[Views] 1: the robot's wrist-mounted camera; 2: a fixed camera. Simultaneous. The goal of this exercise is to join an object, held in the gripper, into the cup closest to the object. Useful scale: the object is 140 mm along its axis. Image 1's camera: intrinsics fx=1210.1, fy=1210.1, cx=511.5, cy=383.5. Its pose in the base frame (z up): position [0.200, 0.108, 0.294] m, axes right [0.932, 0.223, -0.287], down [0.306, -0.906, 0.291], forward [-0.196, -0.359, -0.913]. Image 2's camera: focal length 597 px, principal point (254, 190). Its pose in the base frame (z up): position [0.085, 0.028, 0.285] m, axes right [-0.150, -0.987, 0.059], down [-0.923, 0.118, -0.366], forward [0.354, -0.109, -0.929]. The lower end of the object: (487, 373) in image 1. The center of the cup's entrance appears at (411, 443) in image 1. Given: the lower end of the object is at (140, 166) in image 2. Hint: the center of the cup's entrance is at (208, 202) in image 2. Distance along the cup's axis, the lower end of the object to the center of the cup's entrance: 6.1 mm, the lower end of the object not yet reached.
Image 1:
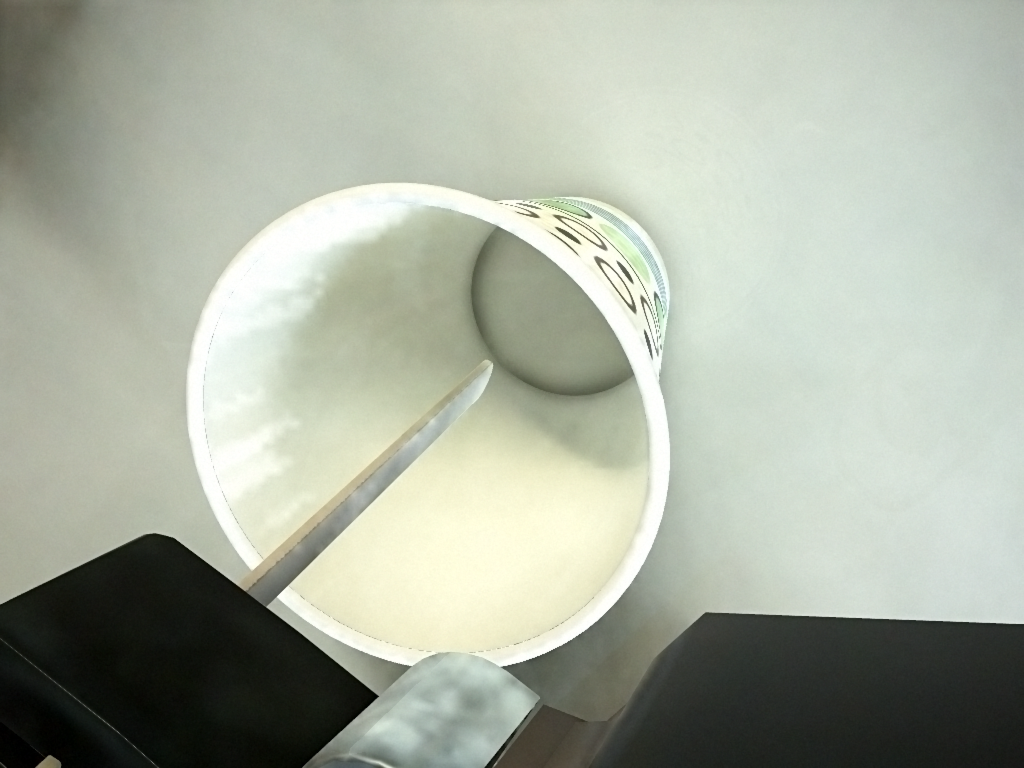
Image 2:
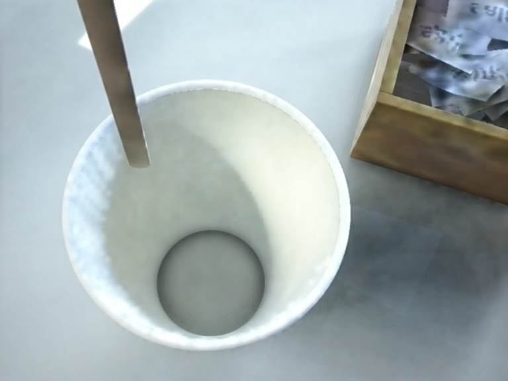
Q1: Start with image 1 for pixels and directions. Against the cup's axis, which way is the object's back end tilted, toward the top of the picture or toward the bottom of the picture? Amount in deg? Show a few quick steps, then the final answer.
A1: Leading end at (487, 373)
50 mm back along its center line: (358, 495)
If it were straight, that would be at (359, 492)
The difference has a component of 2.8 px toward the bottom of the picture
At about 7.76 px/mm, that's 2.8 / 7.76 = 0.4 mm
Its back end leans asin(0.4 / 50) = 0° that way
Final answer: 0 deg
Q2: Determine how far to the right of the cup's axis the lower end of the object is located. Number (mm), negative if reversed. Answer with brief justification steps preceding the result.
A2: Leading end at (487, 373), cup at (411, 443)
Gap along the axis ≈ 6.1 mm
Pushed straight in, it lands at (498, 363)
Its miss has a component of 89.3 px right
Scale that way ≈ 5.74 px/mm
Offset = 89.3 / 5.74 = 15.6 mm
Final answer: +15.6
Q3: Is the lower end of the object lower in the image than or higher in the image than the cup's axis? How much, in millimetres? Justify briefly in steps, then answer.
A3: Leading end at (487, 373), cup at (411, 443)
Gap along the axis ≈ 6.1 mm
Pushed straight in, it lands at (498, 363)
Its miss has a component of 89.0 px toward the top of the picture
Scale that way ≈ 5.73 px/mm
Offset = 89.0 / 5.73 = 15.5 mm
Final answer: 15.5 mm higher
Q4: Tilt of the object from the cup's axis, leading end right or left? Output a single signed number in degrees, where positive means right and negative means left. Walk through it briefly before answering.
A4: Leading end at (487, 373)
50 mm back along its center line: (358, 495)
If it were straight, that would be at (359, 492)
The difference has a component of 0.2 px left
At about 7.79 px/mm, that's 0.2 / 7.79 = 0.0 mm
Its back end leans asin(0.0 / 50) = 0° that way
Final answer: 0
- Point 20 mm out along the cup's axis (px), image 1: (364, 487)
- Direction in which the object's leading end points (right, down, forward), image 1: [0.29, -0.30, 0.91]
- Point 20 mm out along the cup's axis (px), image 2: (207, 176)
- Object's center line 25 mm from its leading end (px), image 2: (129, 127)
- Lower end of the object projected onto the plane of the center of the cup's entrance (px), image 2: (142, 174)
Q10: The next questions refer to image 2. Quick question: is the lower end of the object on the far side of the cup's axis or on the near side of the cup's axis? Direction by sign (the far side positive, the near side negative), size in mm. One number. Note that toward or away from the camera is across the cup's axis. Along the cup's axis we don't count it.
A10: +12.5
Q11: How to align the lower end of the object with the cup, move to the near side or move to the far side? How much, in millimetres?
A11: 12.5 mm to the near side
